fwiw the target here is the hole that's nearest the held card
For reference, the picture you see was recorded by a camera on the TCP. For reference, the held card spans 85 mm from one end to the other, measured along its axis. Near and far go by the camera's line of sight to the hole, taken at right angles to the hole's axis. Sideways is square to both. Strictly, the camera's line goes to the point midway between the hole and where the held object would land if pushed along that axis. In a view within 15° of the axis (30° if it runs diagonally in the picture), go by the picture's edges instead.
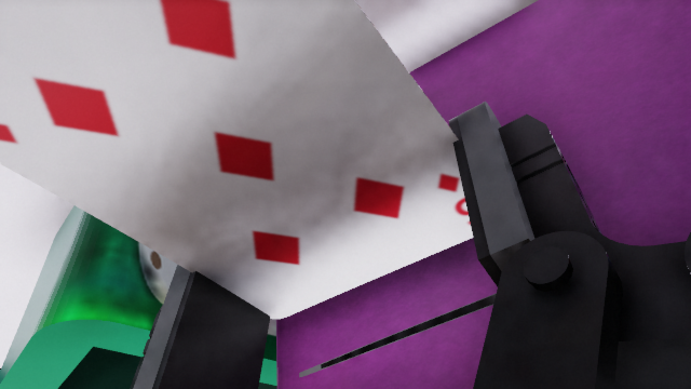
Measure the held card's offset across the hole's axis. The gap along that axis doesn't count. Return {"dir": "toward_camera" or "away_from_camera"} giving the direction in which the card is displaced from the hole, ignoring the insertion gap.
{"dir": "away_from_camera"}
